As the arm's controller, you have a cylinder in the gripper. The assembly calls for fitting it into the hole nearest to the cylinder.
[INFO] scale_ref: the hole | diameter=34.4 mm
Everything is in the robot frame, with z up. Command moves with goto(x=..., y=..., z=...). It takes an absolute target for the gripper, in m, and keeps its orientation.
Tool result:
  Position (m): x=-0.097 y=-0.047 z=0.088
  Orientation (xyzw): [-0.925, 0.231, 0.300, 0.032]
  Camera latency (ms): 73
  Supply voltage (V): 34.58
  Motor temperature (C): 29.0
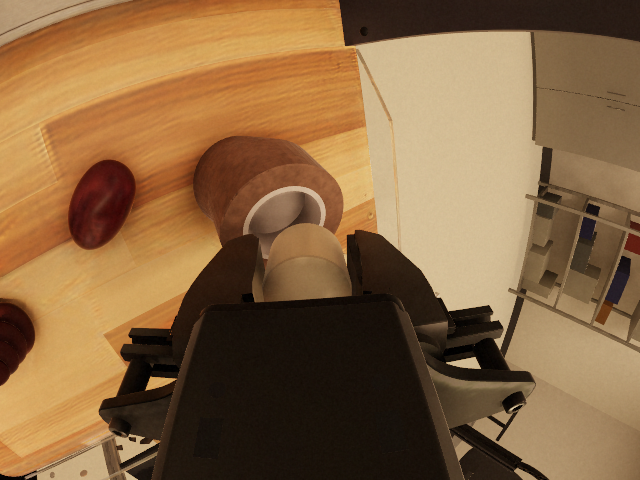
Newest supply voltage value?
34.58 V
